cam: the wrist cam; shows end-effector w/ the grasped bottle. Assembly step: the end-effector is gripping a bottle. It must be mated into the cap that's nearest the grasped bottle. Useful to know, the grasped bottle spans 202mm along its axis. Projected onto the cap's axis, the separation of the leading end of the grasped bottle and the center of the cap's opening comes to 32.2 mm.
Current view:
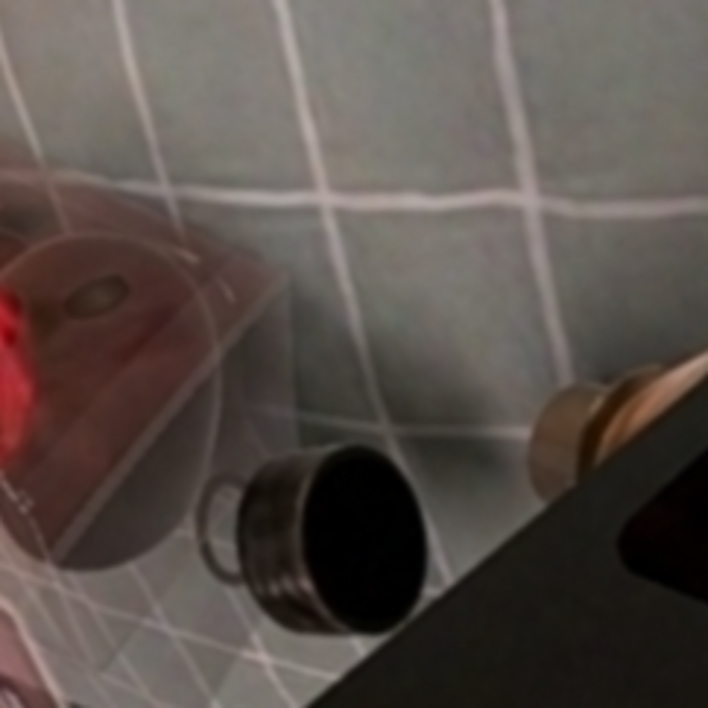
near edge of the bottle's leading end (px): (527, 446)
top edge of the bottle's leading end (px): (582, 381)
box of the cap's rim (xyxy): [308, 456, 421, 623]
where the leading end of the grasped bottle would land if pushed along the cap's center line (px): (427, 469)
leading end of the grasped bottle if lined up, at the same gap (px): (525, 526)

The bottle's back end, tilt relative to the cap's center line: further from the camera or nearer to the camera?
nearer

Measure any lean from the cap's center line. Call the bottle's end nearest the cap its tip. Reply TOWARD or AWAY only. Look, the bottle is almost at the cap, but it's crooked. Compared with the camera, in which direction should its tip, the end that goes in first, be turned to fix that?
TOWARD

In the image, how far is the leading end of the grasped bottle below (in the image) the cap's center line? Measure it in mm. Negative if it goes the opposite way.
-10.9

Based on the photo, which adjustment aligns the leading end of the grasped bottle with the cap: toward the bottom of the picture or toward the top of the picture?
down

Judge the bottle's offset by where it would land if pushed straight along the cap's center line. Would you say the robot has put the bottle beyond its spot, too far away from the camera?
Yes

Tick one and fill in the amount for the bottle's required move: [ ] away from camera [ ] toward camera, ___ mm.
Toward camera, 18.3 mm

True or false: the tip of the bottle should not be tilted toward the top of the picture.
True

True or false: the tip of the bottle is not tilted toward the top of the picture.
False
